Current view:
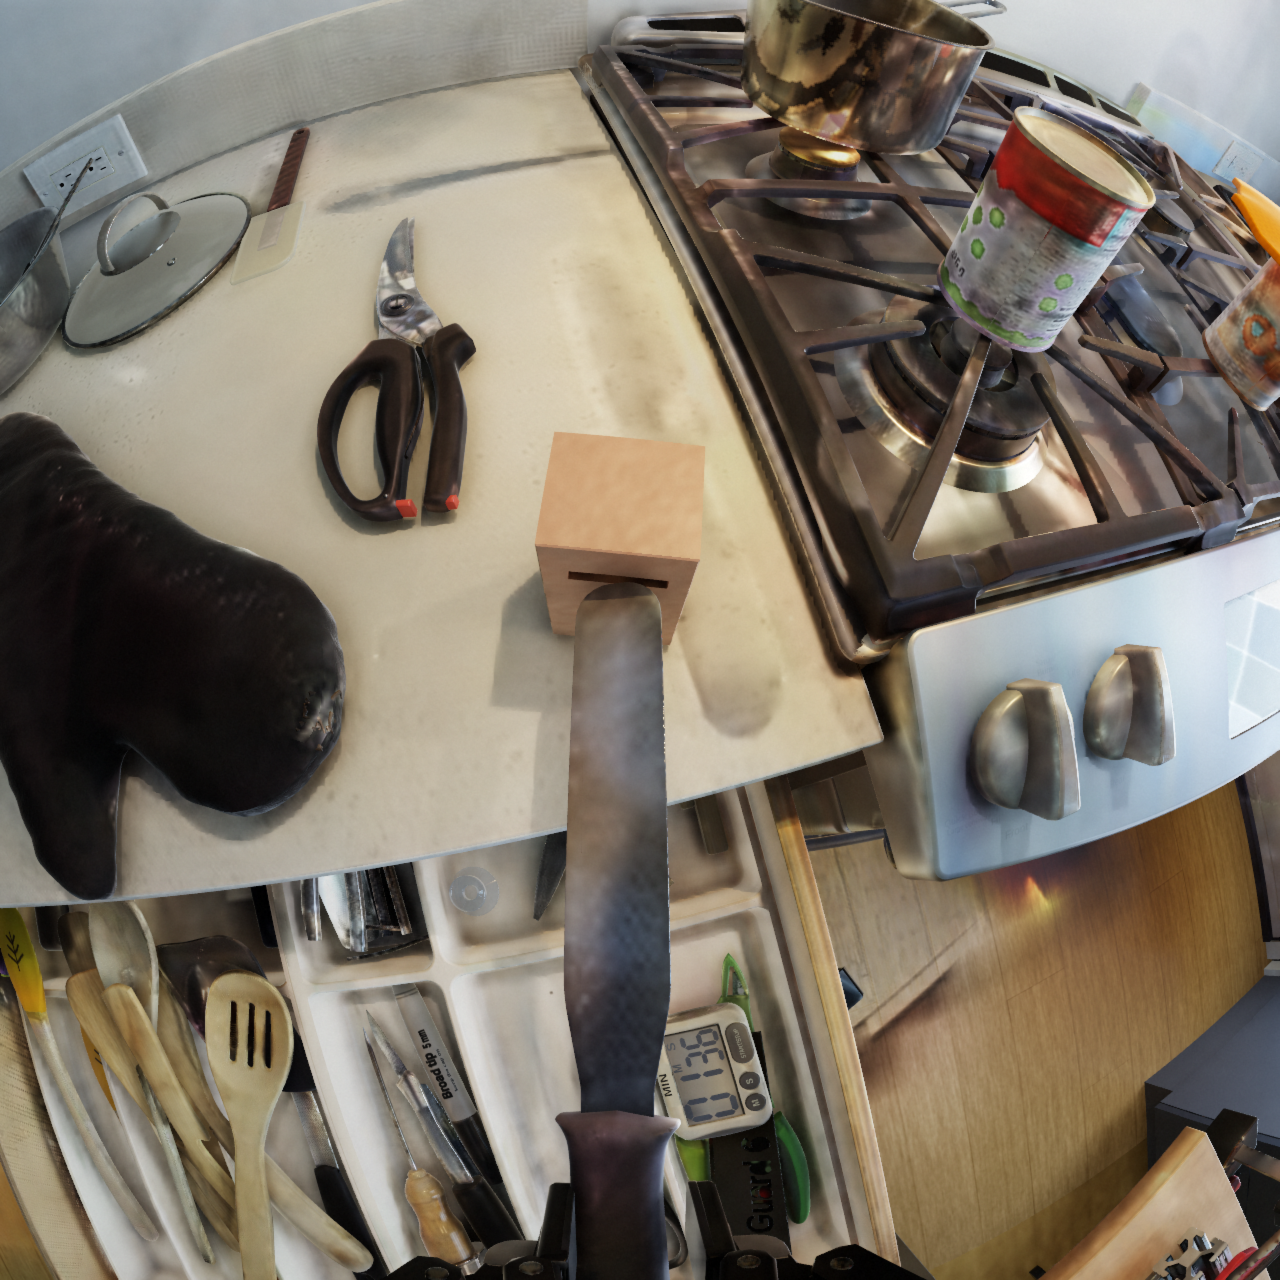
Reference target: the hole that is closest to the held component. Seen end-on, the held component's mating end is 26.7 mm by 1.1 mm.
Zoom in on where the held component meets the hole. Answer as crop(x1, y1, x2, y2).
crop(390, 460, 820, 890)
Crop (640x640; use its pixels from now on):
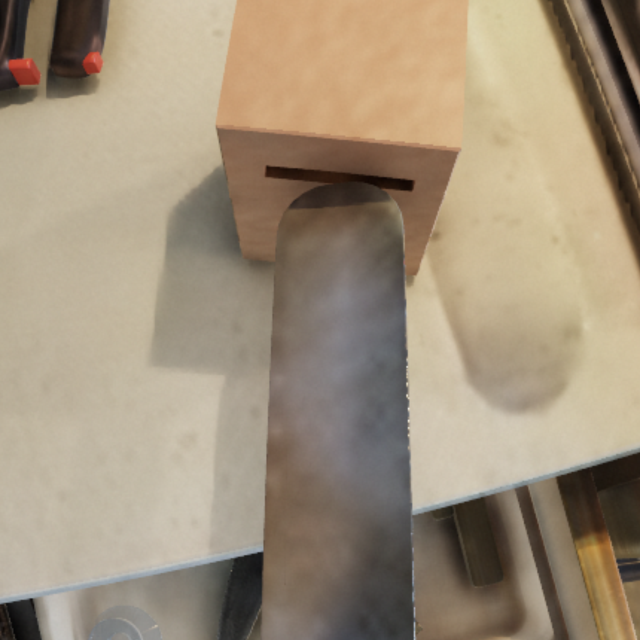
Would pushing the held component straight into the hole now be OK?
No. Swing the held component's tail end 5 deg left and 8 deg farther from the camera, pivoting on its leading end. Roll it 15 deg clockwise, as seen from its tail end. Then slide it straight in.
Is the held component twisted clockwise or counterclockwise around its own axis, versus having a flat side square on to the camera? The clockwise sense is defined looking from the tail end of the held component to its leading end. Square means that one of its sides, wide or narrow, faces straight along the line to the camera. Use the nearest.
Counterclockwise
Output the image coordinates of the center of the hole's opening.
[338, 178]
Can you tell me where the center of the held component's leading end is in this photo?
[338, 183]
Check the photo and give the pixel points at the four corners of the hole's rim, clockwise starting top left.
[262, 164], [415, 179], [412, 191], [263, 177]
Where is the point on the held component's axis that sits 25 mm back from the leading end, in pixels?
[339, 293]
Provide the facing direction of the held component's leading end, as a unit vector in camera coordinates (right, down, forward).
[-0.02, -0.90, 0.43]
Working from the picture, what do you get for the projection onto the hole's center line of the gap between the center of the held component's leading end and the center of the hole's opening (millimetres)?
1.5
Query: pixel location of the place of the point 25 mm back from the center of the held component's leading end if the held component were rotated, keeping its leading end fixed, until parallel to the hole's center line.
[327, 298]
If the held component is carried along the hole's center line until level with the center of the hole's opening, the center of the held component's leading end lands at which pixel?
[339, 177]
